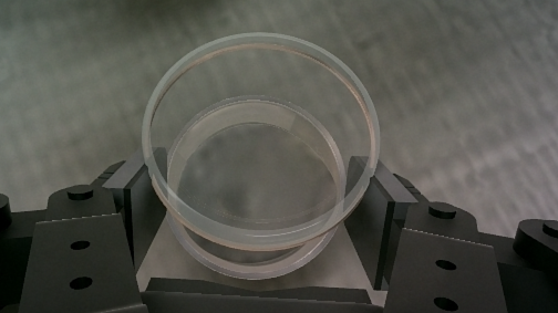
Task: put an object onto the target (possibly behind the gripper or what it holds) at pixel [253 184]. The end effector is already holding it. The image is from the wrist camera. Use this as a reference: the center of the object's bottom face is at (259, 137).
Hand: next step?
Tilt the object's top 15° toward the bottom of the picture, pivoting on its lower end. Shift the object 2 mm to the left and 11 mm toward the bottom of the picture. Then guide it straight on.
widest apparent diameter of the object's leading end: 231 px
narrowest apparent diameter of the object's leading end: 204 px
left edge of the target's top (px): (159, 184)
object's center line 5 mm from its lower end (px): (259, 128)
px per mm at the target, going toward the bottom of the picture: 3.1
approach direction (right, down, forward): [0.03, 0.14, 0.99]
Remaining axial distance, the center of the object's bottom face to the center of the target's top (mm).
Hard to tell when looking along the axis: about 16 to 30 mm. A side view would settle it.
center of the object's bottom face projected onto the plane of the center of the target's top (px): (257, 150)
